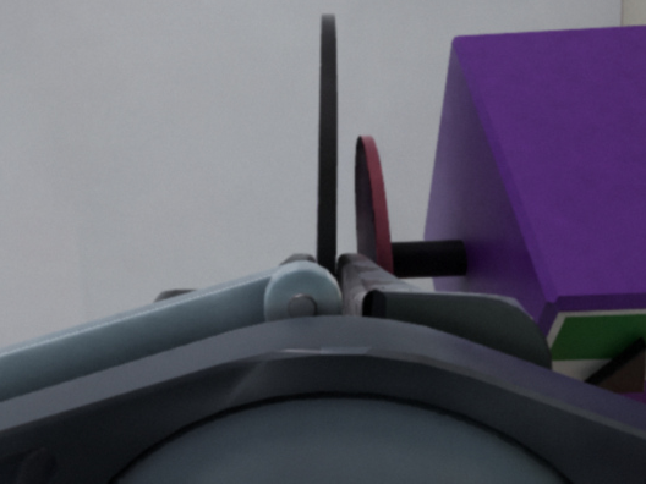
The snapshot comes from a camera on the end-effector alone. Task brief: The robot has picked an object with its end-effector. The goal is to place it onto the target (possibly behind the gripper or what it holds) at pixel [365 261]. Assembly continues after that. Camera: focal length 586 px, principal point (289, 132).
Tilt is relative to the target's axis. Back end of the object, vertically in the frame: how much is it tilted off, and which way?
4°, up
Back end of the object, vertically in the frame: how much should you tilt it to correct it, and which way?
4°, down
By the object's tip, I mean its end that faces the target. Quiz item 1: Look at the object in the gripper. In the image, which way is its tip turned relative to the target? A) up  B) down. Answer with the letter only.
B
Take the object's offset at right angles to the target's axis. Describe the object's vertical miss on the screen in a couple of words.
Too far up
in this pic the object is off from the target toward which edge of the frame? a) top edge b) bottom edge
a
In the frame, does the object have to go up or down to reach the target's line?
It has to go down in the frame.
